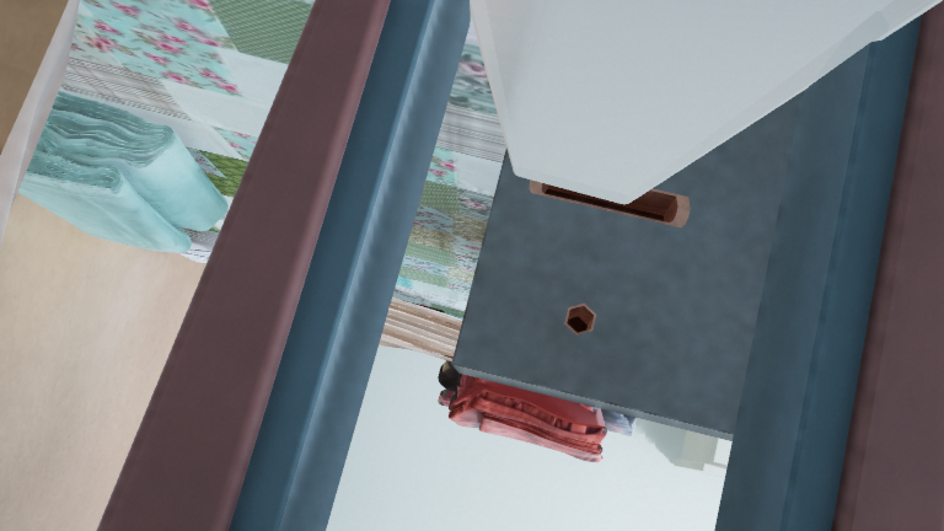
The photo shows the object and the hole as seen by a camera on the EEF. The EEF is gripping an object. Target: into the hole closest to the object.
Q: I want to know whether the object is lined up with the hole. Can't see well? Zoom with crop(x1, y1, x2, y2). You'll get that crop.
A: crop(470, 0, 840, 370)
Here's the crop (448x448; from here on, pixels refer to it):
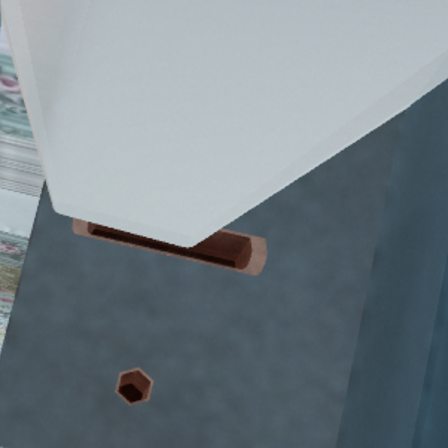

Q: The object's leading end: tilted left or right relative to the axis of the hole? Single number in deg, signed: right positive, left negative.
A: +1.2

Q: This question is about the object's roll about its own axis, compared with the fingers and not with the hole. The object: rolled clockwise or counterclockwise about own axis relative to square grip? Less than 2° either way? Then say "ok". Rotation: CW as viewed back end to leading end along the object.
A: ok

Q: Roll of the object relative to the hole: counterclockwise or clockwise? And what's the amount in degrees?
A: 1.7° clockwise

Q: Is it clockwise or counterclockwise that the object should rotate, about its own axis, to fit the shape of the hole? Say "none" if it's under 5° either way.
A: none

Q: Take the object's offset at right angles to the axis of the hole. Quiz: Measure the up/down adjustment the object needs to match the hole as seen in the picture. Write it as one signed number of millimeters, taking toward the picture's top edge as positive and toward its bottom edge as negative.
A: -1.6 mm

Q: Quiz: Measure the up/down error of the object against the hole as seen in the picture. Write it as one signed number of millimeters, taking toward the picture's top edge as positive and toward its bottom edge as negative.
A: +1.6 mm

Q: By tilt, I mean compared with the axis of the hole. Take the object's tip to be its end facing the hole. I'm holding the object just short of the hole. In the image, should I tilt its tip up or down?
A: Down
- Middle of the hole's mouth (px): (169, 236)
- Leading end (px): (123, 225)
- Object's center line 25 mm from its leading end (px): (128, 213)
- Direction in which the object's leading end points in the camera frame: [0.06, 0.00, 1.00]
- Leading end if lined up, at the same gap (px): (171, 232)
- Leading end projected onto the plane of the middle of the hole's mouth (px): (122, 228)
